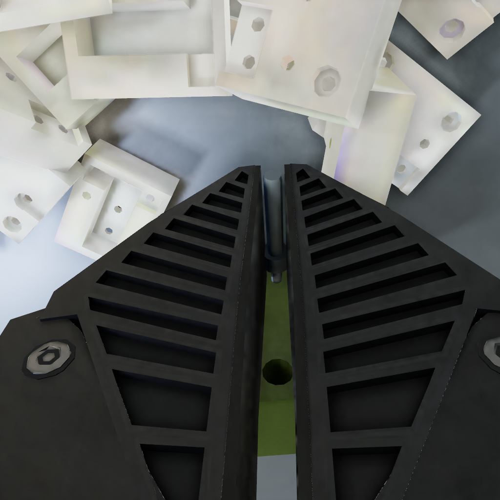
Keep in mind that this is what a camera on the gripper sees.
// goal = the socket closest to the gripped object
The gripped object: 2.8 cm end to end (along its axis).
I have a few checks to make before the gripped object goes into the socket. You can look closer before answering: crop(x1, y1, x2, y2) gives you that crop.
crop(90, 130, 390, 430)
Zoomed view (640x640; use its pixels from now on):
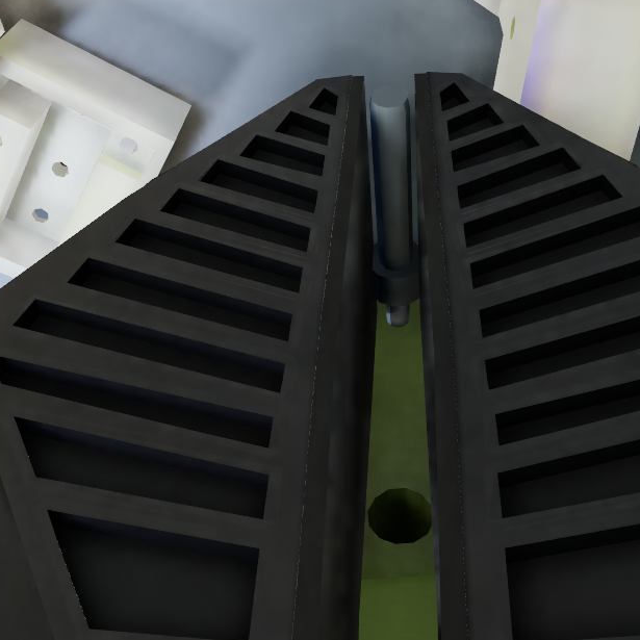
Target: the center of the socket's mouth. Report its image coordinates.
(400, 515)
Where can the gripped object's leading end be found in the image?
(398, 317)
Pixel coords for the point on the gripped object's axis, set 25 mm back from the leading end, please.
(392, 125)
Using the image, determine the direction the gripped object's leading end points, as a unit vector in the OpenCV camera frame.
[0.06, 0.72, 0.69]
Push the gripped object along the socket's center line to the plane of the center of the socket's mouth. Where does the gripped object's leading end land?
(398, 472)
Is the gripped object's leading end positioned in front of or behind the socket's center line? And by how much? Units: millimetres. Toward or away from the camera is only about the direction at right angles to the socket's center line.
Behind, 6.5 mm
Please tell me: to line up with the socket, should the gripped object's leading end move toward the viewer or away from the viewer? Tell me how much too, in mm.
Toward, 6.5 mm
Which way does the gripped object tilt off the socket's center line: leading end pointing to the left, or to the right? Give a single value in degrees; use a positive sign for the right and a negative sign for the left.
1
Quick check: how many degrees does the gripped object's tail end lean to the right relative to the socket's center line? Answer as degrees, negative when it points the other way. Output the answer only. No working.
-1
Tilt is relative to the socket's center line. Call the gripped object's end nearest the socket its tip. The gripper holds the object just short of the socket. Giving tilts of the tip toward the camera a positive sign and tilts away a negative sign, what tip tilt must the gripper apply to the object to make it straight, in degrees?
+9°
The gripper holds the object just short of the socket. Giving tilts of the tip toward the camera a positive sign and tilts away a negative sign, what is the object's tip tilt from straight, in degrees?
-9°
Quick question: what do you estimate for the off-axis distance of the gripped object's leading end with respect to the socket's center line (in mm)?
6.5 mm
